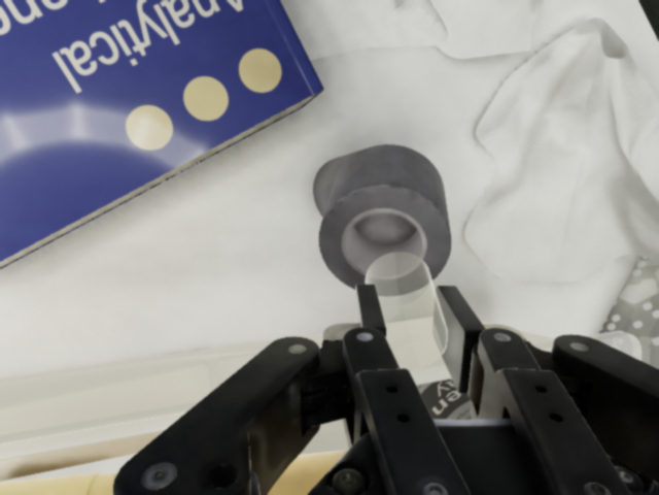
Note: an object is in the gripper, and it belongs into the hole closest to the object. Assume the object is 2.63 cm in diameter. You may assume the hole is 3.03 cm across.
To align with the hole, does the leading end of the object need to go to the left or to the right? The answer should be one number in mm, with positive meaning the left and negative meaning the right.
6.3
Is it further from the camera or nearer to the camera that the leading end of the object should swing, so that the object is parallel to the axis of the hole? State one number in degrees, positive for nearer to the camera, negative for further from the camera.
3
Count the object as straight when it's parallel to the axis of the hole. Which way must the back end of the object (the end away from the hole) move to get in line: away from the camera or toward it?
Away from the camera
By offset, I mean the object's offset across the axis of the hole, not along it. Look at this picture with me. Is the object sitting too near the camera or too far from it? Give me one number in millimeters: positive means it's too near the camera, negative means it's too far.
-13.8 mm
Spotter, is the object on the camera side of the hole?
No
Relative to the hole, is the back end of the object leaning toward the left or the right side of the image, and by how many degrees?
Toward the right side, 8 degrees
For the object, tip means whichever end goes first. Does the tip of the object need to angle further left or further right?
Further right
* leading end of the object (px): (397, 279)
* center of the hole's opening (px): (383, 245)
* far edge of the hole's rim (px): (382, 276)
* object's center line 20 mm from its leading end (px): (404, 310)
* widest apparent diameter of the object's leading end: 65 px
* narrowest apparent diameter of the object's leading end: 53 px
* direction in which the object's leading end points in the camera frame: [0.00, -0.50, 0.86]
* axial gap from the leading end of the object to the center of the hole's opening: 3.4 mm
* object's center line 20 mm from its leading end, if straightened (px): (396, 312)
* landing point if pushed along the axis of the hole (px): (397, 274)
